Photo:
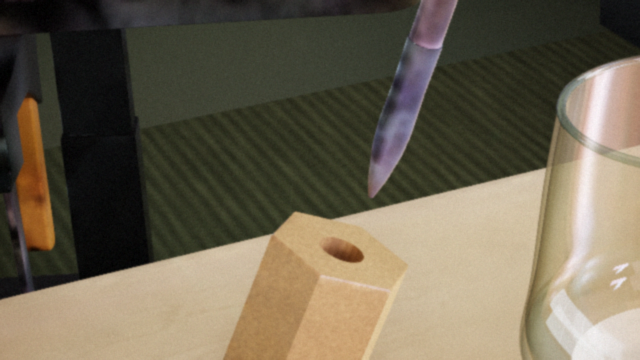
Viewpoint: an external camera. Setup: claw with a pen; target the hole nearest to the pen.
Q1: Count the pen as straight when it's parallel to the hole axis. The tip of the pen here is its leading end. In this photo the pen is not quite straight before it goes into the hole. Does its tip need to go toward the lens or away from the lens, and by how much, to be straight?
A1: Toward the lens, 7°
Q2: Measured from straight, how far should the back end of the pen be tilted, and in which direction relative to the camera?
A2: 7°, away from the camera
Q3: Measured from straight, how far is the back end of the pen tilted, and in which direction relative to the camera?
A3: 7°, toward the camera
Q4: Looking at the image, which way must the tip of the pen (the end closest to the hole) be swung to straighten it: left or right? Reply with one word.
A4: left
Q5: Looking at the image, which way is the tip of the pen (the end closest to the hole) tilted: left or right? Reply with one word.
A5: right
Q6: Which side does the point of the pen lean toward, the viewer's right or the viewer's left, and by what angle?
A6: The viewer's right, 3°
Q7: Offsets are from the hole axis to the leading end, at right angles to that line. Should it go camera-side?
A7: Yes.
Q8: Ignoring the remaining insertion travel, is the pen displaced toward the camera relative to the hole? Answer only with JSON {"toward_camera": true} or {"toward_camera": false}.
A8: {"toward_camera": false}
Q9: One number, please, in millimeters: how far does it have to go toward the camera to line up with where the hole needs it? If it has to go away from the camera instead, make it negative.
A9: +6.2 mm
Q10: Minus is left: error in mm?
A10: 1.9 mm
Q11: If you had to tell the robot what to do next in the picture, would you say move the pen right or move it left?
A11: I'd say move it left.
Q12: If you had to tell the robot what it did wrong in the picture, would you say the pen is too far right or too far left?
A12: I'd say it's too far right.
